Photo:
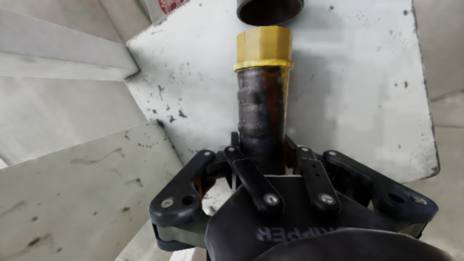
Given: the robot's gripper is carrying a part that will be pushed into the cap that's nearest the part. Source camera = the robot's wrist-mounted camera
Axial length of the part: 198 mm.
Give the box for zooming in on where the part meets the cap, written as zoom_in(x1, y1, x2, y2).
zoom_in(130, 0, 360, 230)
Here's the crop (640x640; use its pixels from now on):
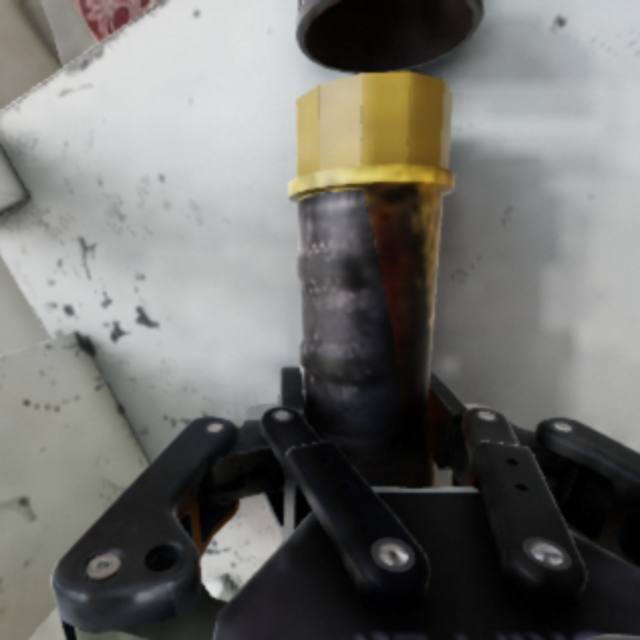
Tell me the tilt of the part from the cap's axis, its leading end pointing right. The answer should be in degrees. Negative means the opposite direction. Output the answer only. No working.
-1
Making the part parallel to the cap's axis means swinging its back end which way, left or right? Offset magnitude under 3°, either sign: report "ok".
ok
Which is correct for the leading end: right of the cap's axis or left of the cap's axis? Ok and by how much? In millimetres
4 mm left
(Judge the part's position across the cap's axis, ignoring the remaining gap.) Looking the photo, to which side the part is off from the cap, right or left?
Left
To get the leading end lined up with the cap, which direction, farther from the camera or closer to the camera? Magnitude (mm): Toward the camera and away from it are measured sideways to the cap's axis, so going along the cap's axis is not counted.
1 mm farther
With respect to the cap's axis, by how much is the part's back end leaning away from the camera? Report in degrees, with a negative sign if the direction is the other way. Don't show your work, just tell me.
0
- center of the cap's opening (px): (385, 36)
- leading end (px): (370, 104)
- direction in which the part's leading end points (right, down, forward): [-0.03, -0.97, -0.23]
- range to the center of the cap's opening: 16.0 cm
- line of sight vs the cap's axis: 67°
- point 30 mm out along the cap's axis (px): (381, 149)
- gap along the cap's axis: 18 mm
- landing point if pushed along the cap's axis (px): (372, 36)
